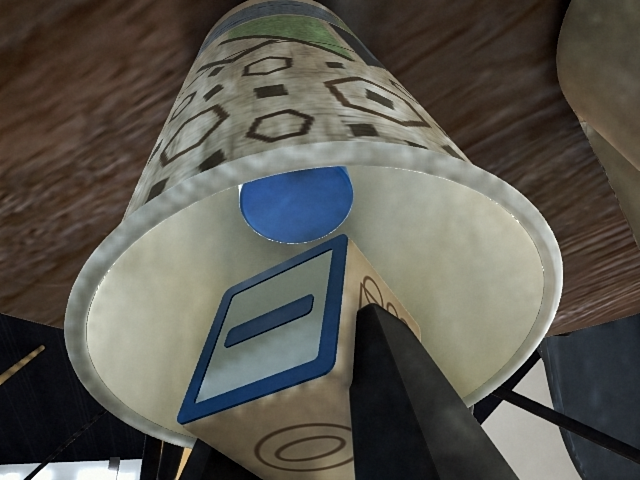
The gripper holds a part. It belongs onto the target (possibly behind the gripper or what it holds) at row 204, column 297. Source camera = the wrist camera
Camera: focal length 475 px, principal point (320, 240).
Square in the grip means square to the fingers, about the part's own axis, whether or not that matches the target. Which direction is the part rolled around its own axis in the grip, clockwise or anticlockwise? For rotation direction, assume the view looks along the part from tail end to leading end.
Clockwise
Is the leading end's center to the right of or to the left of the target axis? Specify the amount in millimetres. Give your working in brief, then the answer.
Leading end at (325, 308), target at (297, 204)
Gap along the axis ≈ 34.6 mm
Pushed straight on, it lands at (307, 203)
Its miss has a component of 9.7 px to the right
Scale that way ≈ 3.87 px/mm
Offset = 9.7 / 3.87 = 2.5 mm
Answer: Right, 2.5 mm
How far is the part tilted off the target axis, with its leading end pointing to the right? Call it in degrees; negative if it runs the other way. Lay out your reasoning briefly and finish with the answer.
Leading end at (325, 308)
20 mm back along its center line: (321, 395)
If it were straight, that would be at (341, 398)
The difference has a component of 19.7 px to the left
At about 5.72 px/mm, that's 19.7 / 5.72 = 3.4 mm
Its tail end leans asin(3.4 / 20) = 10° that way, so its leading end points to the right
Answer: +10
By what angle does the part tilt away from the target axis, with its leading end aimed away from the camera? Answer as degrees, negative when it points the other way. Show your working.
If it were straight, the part would be seen about 52° from end-on
It's seen about 48° from end-on
Its tail end leans 52 - 48 = 4° nearer to the camera, so its leading end points further from the camera
Answer: +4
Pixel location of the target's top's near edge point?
(288, 155)
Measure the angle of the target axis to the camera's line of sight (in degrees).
39°
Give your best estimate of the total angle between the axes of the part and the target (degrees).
11°
